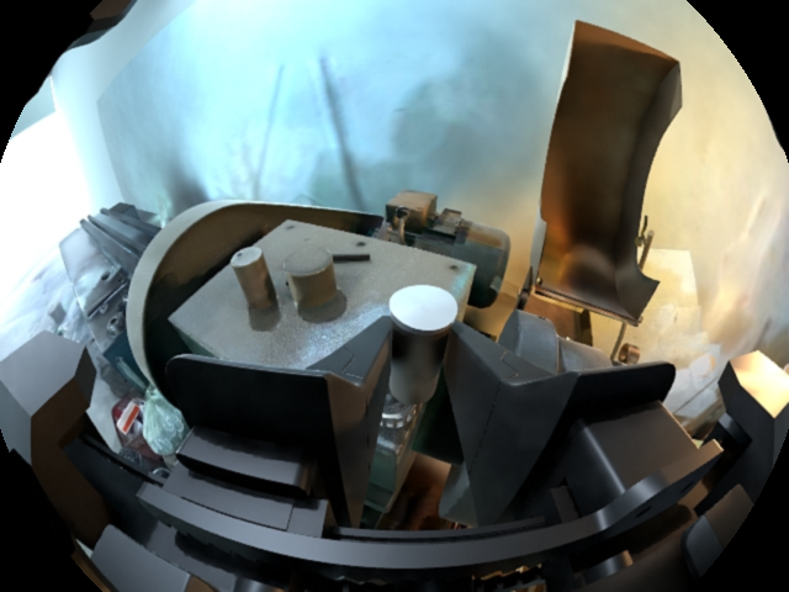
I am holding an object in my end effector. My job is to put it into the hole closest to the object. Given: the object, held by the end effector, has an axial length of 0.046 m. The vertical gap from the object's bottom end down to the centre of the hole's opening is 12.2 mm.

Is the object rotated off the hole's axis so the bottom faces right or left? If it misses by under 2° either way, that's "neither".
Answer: neither

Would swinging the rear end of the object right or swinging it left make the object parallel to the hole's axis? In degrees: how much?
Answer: 1.2° left

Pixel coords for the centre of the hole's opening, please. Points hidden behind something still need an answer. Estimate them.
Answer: [391, 394]

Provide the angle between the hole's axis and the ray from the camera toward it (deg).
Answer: 27.1

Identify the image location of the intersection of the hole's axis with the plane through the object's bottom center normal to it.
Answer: [390, 382]

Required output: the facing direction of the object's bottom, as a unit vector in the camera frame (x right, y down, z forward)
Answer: [-0.03, 0.78, 0.63]

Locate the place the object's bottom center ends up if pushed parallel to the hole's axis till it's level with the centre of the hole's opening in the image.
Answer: [411, 398]

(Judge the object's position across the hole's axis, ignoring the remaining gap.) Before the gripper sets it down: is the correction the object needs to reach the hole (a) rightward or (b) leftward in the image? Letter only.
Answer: b

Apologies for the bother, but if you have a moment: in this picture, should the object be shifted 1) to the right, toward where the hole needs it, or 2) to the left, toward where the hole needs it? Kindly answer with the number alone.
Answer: 2

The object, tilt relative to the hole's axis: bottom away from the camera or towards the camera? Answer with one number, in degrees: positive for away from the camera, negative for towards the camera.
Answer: -4.3

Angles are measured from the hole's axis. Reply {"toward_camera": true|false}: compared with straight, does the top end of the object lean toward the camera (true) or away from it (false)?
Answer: {"toward_camera": false}

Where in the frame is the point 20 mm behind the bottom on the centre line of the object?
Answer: [416, 356]

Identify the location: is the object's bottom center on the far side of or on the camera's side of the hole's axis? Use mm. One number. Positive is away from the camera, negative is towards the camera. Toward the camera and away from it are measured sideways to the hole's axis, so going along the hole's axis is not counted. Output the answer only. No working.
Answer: -1

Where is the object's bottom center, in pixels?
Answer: [412, 385]
